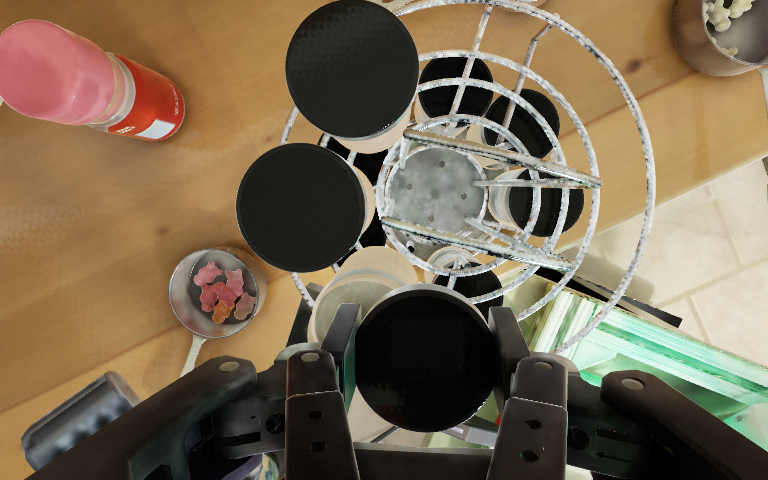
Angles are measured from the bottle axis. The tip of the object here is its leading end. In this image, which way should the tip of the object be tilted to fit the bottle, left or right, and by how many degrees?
Left, 4 degrees
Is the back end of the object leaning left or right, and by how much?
Left, 4°
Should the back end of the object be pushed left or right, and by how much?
Right, 4°
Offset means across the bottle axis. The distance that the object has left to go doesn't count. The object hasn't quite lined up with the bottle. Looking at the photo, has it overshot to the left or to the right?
It has overshot to the right.
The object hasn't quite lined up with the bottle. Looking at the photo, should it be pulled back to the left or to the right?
It should be pulled back to the left.
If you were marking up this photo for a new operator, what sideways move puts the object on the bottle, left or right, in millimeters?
Left, 20.7 mm
